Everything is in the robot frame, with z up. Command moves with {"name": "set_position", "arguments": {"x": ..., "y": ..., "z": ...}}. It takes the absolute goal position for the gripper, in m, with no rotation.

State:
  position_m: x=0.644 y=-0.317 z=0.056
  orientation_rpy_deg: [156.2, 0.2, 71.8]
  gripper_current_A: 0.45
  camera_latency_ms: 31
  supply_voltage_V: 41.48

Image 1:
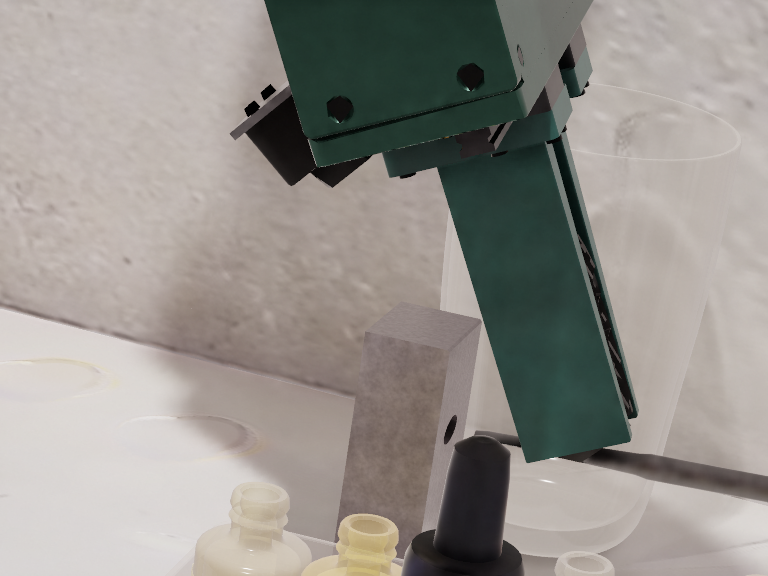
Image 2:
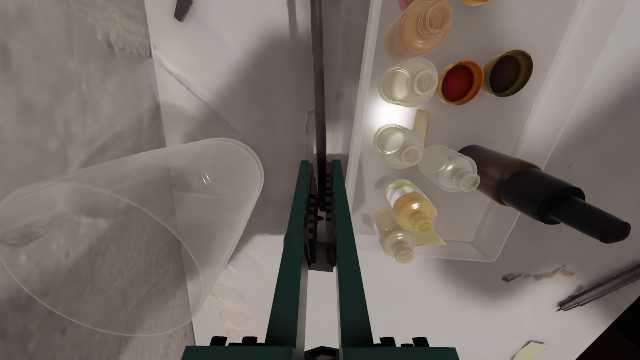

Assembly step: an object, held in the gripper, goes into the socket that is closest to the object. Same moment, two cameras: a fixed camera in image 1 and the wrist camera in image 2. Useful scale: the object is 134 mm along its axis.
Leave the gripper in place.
{"name": "set_position", "arguments": {"x": 0.644, "y": -0.317, "z": 0.056}}
